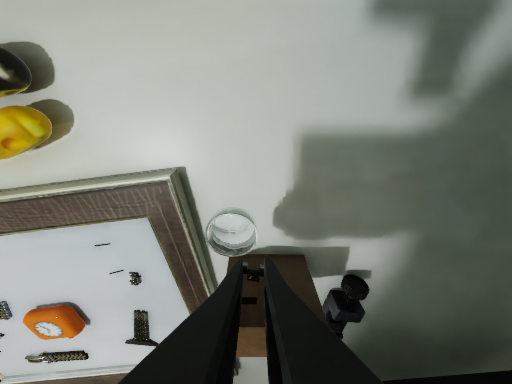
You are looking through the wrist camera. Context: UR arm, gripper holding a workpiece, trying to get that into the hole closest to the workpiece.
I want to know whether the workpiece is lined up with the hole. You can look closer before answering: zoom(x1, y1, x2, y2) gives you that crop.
zoom(220, 240, 320, 340)
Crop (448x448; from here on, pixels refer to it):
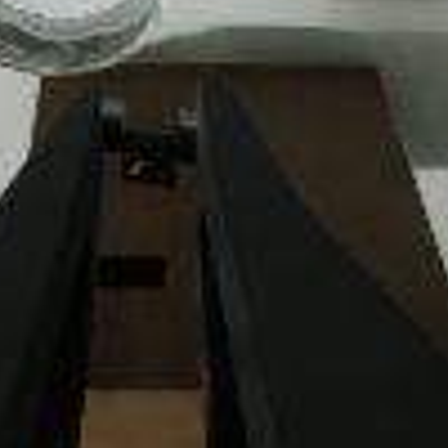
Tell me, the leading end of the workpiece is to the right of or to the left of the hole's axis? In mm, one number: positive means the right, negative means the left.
4.8
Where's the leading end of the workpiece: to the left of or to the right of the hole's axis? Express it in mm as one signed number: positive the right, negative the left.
4.8
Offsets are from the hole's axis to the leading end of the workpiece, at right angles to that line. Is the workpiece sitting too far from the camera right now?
No
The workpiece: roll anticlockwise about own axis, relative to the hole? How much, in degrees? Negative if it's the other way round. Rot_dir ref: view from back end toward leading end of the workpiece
-10
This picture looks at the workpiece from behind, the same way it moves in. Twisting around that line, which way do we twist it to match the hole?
Counterclockwise.
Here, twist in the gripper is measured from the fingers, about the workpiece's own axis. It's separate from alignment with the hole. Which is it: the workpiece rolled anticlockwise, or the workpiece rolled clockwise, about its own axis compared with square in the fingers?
Clockwise
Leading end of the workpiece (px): [149, 181]
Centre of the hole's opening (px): [113, 271]
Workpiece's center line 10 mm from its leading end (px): [149, 123]
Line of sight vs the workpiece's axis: 41°
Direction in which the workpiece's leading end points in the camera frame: [-0.01, 0.92, 0.40]
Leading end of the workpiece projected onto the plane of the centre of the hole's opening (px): [147, 282]
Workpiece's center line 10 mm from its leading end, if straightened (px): [150, 124]
